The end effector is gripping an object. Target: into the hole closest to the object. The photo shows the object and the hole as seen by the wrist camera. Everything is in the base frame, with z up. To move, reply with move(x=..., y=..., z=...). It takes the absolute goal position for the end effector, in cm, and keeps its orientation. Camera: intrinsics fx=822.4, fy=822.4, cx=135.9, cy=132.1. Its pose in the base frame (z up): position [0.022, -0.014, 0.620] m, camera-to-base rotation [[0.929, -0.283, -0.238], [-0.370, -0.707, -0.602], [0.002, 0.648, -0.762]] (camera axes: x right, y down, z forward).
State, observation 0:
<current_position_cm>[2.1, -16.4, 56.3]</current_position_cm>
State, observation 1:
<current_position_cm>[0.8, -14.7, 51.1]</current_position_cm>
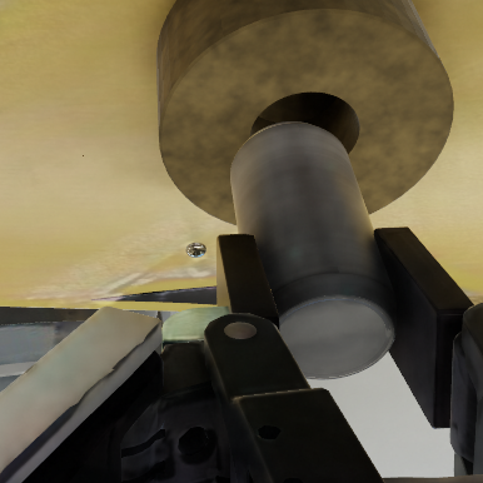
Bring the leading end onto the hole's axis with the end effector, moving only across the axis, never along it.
move(x=1.3, y=-15.8, z=51.1)

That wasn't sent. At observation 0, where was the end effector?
[2.1, -16.4, 56.3]
